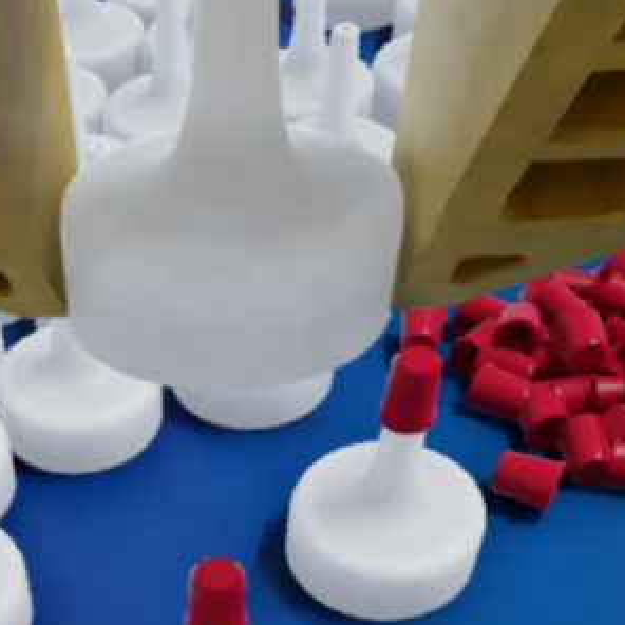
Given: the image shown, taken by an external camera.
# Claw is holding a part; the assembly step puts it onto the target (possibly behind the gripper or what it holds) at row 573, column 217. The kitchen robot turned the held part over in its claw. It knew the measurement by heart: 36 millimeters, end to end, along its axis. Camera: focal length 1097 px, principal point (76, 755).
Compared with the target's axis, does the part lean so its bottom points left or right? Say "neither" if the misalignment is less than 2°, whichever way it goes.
neither
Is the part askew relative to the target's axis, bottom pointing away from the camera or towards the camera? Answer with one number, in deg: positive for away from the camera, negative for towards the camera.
-8
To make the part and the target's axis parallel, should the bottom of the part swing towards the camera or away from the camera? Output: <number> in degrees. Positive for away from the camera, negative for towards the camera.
8
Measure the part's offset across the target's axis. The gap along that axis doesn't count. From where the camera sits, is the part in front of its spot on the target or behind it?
behind
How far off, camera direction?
2 mm too far from the camera.
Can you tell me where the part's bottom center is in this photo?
(225, 303)
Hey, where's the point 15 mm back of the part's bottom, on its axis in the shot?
(232, 142)
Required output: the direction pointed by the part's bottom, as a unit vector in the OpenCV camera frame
[0.07, 0.65, 0.76]
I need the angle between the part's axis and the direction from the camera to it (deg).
63°
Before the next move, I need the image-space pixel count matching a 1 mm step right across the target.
7.9
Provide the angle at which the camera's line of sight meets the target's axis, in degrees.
42°
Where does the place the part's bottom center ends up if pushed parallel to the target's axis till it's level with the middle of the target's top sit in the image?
(217, 564)
